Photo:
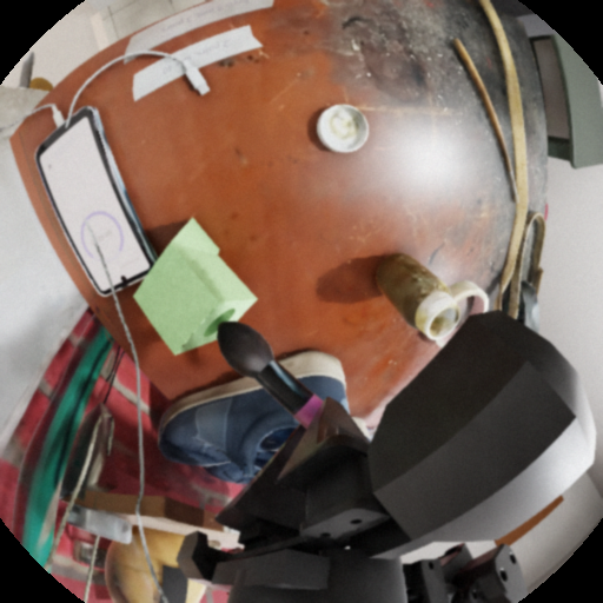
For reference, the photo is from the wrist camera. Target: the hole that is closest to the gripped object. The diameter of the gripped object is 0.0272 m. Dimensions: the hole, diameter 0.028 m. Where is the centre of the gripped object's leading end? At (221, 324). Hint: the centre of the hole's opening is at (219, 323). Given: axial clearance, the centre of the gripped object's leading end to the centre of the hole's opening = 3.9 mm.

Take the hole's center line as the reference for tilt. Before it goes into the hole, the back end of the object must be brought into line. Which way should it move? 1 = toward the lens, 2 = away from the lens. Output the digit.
2

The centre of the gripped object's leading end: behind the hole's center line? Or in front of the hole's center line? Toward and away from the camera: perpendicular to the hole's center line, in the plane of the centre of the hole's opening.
In front

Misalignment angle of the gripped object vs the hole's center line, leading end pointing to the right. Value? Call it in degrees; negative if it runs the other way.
-2

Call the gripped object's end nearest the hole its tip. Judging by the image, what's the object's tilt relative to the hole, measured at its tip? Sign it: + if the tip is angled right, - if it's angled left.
-2°
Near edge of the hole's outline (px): (216, 318)
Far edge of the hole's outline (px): (222, 326)
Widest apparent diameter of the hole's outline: 41 px
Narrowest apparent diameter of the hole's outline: 10 px
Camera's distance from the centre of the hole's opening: 17.3 cm
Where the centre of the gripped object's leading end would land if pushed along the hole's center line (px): (217, 320)
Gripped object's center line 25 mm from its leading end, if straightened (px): (247, 354)
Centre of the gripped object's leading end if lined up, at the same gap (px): (223, 327)
